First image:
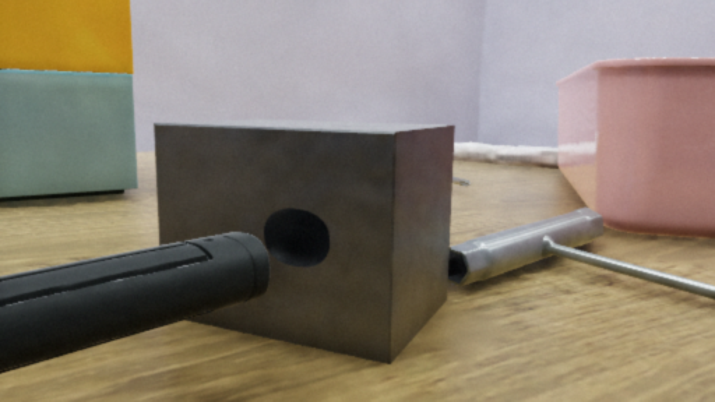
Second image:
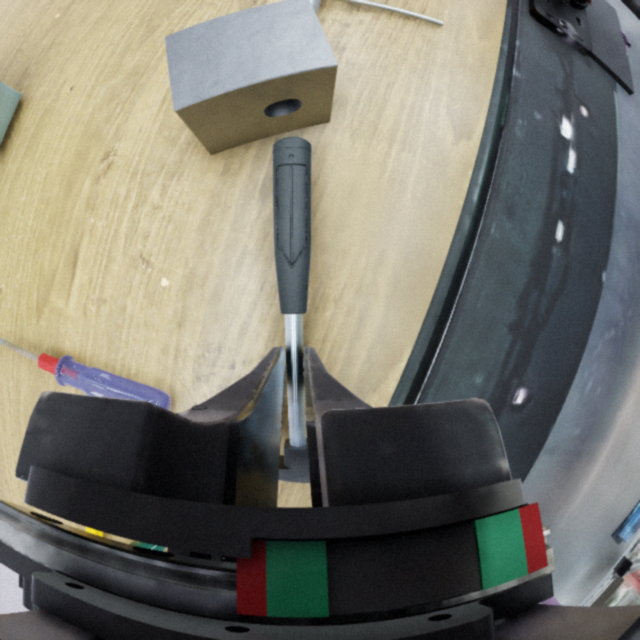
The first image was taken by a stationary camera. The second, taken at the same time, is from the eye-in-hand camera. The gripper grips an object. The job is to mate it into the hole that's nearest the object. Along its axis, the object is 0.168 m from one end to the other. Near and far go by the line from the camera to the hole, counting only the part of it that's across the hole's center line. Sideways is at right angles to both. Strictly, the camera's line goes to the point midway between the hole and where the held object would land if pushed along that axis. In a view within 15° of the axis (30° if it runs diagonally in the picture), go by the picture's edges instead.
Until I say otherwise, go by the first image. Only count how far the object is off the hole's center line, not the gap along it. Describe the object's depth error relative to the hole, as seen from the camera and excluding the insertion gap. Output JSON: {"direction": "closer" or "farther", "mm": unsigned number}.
{"direction": "farther", "mm": 1.0}
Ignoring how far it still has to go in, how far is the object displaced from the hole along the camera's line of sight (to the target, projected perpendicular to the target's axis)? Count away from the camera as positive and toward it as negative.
+1.0 mm
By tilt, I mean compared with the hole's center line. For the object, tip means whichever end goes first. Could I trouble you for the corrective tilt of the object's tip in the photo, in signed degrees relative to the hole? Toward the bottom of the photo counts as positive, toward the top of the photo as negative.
-8°
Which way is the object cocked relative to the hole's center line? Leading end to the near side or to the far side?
Near side
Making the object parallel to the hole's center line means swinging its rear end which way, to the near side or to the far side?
Near side
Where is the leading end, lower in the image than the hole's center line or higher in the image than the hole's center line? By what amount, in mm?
Lower, 1.4 mm
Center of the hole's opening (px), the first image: (296, 237)
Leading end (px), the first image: (249, 263)
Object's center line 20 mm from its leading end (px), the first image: (169, 282)
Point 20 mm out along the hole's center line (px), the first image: (249, 256)
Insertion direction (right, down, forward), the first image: [0.41, -0.15, 0.90]
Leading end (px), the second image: (292, 142)
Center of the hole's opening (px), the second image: (282, 108)
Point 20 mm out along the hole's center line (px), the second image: (292, 141)
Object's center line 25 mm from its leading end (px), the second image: (291, 189)
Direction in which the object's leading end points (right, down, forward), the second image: [-0.01, -1.00, -0.10]
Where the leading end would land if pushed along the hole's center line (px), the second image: (282, 109)
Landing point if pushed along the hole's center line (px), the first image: (295, 244)
